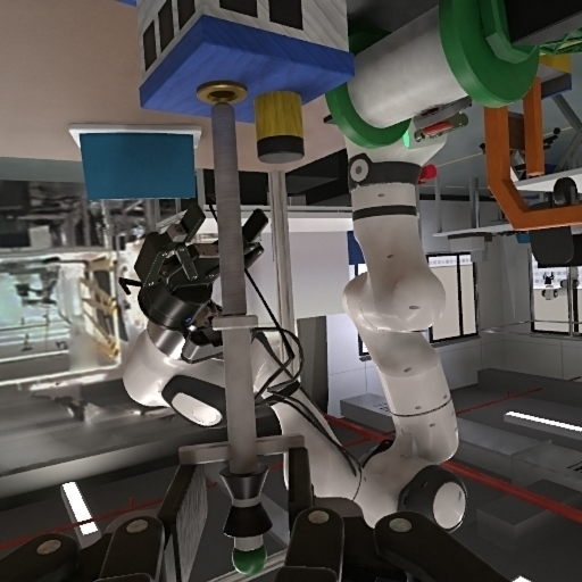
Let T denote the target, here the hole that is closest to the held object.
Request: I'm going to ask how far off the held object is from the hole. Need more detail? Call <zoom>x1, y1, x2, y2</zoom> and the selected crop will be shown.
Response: <zoom>140, 60, 270, 190</zoom>
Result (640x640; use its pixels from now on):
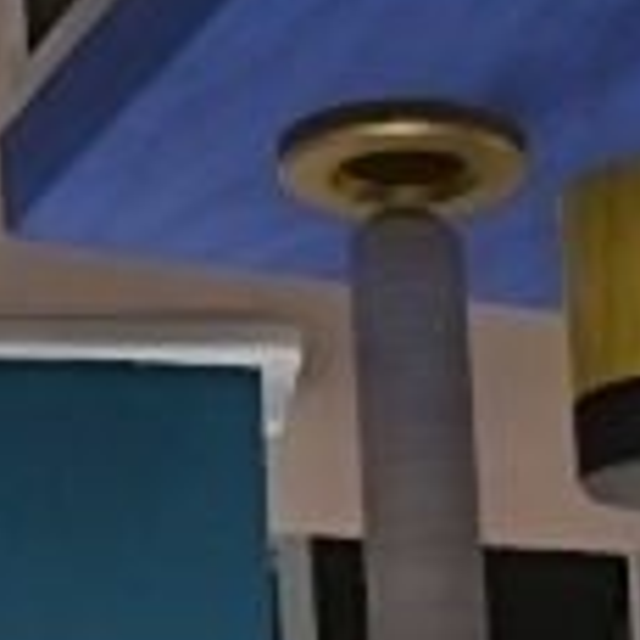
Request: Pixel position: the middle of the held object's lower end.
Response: (404, 219)
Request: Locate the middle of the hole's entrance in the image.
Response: (404, 178)
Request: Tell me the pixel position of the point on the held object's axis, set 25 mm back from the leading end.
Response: (425, 574)
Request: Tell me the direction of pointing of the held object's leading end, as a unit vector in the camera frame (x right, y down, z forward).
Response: [-0.07, -0.99, 0.08]
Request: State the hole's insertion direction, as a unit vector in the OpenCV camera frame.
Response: [-0.07, -1.00, -0.04]
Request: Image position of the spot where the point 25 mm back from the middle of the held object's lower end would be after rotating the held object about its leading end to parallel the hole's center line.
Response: (429, 585)
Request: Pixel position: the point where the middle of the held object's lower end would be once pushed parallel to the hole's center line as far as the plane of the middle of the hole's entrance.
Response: (402, 191)
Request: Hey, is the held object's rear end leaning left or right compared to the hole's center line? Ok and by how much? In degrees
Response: Left, 1°
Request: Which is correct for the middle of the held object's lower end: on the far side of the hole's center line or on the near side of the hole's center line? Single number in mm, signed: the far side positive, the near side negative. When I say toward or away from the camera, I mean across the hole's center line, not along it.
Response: 2.4
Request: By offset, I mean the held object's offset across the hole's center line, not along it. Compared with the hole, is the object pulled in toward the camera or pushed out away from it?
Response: Pushed out
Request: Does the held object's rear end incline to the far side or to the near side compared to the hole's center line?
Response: Near side
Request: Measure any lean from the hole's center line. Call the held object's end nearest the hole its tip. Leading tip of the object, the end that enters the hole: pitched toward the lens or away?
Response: Away
